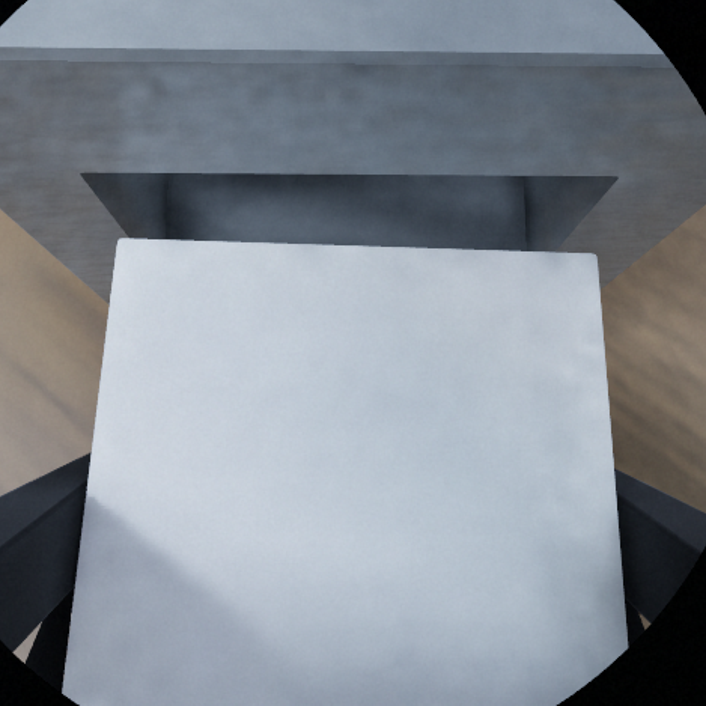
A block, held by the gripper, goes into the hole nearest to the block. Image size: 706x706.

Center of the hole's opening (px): [348, 238]
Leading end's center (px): [352, 317]
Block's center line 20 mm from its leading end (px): [348, 470]
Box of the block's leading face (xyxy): [116, 232, 598, 377]
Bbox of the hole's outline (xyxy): [78, 172, 620, 282]
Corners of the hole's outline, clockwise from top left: [78, 172], [620, 176], [528, 282], [162, 280]
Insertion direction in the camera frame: [0.00, -0.97, 0.26]
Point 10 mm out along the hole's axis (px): [348, 314]
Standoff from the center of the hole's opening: 9 mm
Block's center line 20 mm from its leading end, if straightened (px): [351, 473]
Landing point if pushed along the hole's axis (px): [352, 247]

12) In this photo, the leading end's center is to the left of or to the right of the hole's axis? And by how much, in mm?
1 mm right

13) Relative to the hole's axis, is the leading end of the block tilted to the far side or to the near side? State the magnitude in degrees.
9.4° to the far side

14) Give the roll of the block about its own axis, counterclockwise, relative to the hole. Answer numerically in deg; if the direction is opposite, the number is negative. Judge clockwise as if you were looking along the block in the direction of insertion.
-0.9

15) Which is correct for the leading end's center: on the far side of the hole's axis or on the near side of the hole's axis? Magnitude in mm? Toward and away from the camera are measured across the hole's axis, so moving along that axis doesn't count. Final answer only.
5 mm to the far side

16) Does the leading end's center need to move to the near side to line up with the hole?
Yes

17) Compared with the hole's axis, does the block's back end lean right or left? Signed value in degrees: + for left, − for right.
+1.1

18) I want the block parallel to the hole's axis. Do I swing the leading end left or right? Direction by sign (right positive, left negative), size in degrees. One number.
-1.1
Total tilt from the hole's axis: 9.5°
